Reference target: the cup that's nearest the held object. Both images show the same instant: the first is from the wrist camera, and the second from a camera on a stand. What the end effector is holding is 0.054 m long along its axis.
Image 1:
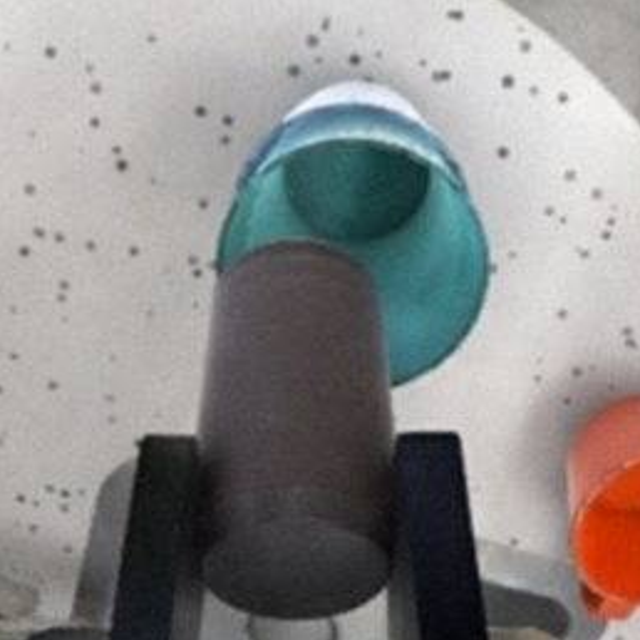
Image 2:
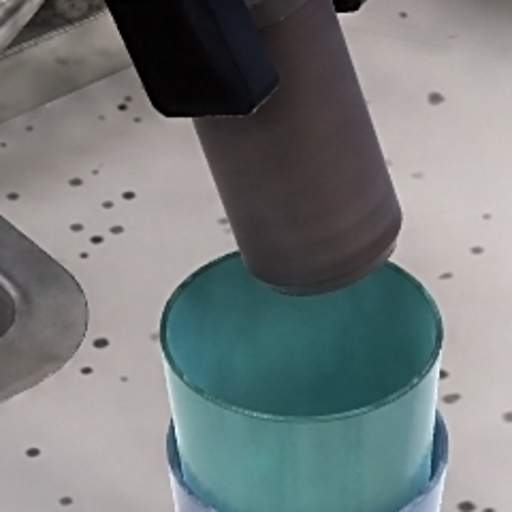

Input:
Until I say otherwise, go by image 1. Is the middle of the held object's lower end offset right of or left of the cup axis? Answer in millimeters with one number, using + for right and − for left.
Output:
-9.0
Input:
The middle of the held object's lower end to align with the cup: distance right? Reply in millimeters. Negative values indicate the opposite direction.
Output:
9.0
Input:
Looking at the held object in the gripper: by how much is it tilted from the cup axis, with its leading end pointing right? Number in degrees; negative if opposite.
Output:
-6
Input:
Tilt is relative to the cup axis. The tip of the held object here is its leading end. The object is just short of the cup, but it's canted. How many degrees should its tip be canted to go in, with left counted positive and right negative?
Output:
-6°
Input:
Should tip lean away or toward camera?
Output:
away
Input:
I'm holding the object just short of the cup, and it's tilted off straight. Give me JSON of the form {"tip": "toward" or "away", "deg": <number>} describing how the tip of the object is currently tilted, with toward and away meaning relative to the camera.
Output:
{"tip": "toward", "deg": 17}
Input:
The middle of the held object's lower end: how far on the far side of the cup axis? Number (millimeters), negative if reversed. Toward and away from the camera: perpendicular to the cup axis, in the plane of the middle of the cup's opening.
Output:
1.4
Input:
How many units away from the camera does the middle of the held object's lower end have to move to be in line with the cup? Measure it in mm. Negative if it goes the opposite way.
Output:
-1.4
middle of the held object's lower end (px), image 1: (296, 294)
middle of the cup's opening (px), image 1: (352, 271)
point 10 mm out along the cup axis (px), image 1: (351, 294)
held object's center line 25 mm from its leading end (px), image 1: (295, 405)
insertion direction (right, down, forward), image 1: [0.06, -0.40, 0.91]
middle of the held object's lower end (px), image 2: (329, 255)
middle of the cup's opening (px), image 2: (302, 329)
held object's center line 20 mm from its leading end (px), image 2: (294, 156)
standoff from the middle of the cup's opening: 9.5 mm
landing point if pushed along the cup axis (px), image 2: (329, 300)
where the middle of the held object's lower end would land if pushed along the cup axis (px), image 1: (300, 273)
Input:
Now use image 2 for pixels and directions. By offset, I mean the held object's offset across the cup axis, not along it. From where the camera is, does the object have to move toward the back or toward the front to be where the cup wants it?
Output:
front
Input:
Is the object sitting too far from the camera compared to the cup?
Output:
Yes
